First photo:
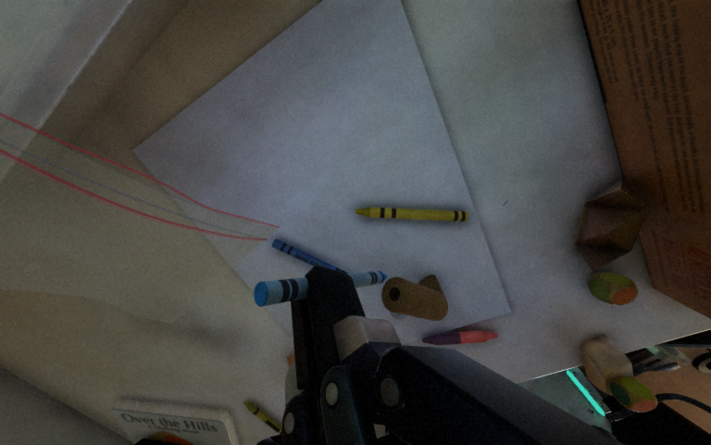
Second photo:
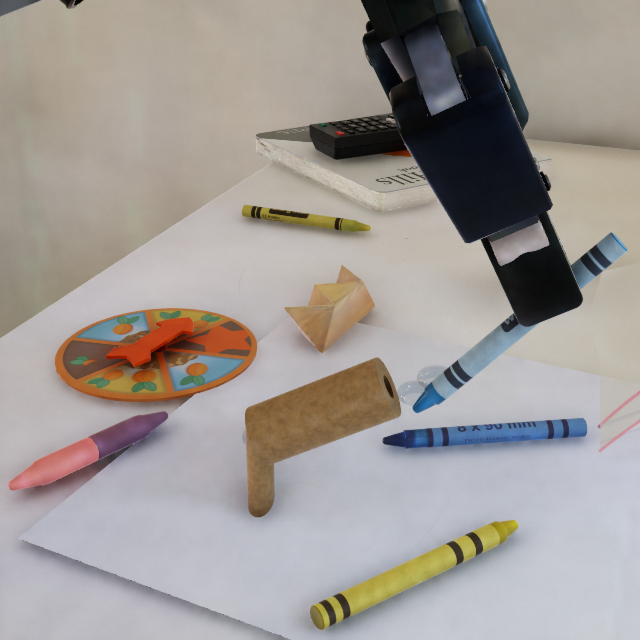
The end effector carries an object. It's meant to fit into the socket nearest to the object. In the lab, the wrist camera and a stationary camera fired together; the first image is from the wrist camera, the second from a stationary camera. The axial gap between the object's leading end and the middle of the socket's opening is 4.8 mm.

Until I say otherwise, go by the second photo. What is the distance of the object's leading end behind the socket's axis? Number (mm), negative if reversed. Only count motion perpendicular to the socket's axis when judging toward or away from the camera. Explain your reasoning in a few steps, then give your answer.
The second photo: leading end at [414, 410], socket at [388, 386]
The first photo: leading end at [385, 276], socket at [394, 293]
Let g be the gap along the axis, d the offset away from the second photo's camera, and s the offset downward in the second photo
s ≈ 11.1 mm
In the second photo it looks 5.4 mm out along the axis: 0.98 g + 0.2 d = 5.4
In the first photo it looks 8.3 mm out along the axis: 0.62 g + 0.74 d + 0.25 s = 8.3
Solving: g = 4.8 mm, d = 3.4 mm
Answer: 3.4
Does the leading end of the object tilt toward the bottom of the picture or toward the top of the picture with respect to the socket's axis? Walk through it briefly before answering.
Leading end at [414, 410]
50 mm back along its center line: [521, 321]
If it were straight, that would be at [549, 360]
The difference has a component of 45.9 px toward the top of the picture
At about 2.98 px/mm, that's 45.9 / 2.98 = 15.4 mm
Its tail end leans asin(15.4 / 50) = 18° that way, so its leading end points toward the bottom of the picture
Answer: down
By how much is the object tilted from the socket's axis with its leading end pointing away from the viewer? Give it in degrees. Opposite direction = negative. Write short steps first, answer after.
If it were straight, the object would be seen about 79° from end-on
It's seen about 69° from end-on
Its tail end leans 79 - 69 = 10° toward the viewer, so its leading end points away from the viewer
Answer: 10
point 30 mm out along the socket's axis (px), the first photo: [362, 284]
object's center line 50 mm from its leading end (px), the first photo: [338, 282]
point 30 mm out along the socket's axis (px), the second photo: [468, 356]
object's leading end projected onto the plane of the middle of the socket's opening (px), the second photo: [401, 415]
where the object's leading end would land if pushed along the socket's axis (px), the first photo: [389, 277]
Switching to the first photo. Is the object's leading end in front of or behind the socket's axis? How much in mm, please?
behind, 7.3 mm
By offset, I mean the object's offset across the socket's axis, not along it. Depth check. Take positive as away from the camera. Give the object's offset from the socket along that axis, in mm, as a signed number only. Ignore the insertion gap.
+7.3
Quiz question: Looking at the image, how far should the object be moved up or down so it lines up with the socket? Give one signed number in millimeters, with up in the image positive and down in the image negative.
-9.0 mm
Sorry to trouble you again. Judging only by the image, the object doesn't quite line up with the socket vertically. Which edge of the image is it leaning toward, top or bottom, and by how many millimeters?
Top, 9.0 mm
